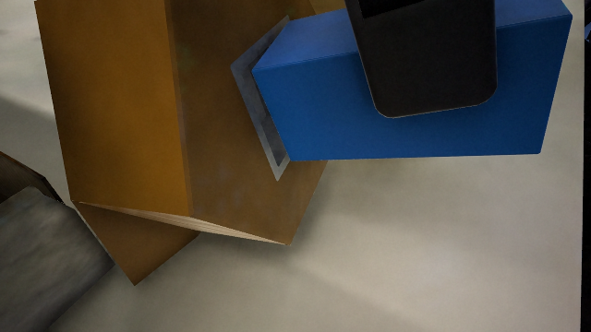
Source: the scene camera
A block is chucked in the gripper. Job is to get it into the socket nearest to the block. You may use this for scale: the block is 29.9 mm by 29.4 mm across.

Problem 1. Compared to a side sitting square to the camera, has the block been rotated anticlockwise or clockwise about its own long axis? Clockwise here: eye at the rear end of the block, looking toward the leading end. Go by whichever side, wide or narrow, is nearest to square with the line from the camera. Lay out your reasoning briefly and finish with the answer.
Across its leading end, its midline runs from (271, 42) to (303, 130)
Square to the camera, that would run from (282, 37) to (295, 141)
So it's rolled about 29° anticlockwise
So: anticlockwise

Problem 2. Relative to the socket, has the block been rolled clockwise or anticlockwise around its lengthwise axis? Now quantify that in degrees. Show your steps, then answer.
Across its leading end, its midline runs from (271, 42) to (303, 130)
Matched to the socket, that would run from (272, 41) to (302, 132)
So it's rolled about 4° anticlockwise
So: 4 deg anticlockwise

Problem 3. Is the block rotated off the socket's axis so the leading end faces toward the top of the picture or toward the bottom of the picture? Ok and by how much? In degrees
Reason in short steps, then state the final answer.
Leading end at (289, 91)
50 mm back along its center line: (485, 65)
If it were straight, that would be at (485, 75)
The difference has a component of 10.6 px toward the top of the picture
At about 4.58 px/mm, that's 10.6 / 4.58 = 2.3 mm
Its rear end leans asin(2.3 / 50) = 3° that way, so its leading end points toward the bottom of the picture
So: 3 deg down

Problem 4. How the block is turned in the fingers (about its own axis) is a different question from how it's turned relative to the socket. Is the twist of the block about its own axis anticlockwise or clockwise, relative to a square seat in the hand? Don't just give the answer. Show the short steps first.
Across its leading end, its midline runs from (271, 42) to (303, 130)
Square in the fingers, that would run from (272, 41) to (303, 132)
So it's rolled about 3° anticlockwise
So: anticlockwise

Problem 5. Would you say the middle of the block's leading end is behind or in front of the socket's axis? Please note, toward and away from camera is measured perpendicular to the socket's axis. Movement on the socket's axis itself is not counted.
in front

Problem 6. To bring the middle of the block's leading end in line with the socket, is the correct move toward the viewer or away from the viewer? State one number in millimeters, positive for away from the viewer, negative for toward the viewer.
3.9

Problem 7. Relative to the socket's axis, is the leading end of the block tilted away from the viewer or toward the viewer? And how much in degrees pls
2 deg toward

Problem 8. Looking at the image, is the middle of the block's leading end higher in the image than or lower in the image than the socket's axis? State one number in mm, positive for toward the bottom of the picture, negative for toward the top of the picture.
-1.6

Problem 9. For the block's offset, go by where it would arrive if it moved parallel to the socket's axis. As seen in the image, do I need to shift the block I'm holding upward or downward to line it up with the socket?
downward

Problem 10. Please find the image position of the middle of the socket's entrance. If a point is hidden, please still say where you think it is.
(282, 97)

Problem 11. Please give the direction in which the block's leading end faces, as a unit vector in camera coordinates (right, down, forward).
[-0.91, 0.02, 0.42]

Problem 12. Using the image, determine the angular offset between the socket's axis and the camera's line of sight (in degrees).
62

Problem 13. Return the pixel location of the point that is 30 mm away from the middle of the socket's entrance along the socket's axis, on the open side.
(379, 90)

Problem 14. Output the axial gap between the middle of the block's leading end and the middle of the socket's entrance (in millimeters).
4.4

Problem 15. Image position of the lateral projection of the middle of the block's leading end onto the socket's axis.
(295, 96)

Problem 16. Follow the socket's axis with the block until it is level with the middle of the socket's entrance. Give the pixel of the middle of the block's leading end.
(276, 92)

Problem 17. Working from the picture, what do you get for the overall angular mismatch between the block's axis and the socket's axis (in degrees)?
3
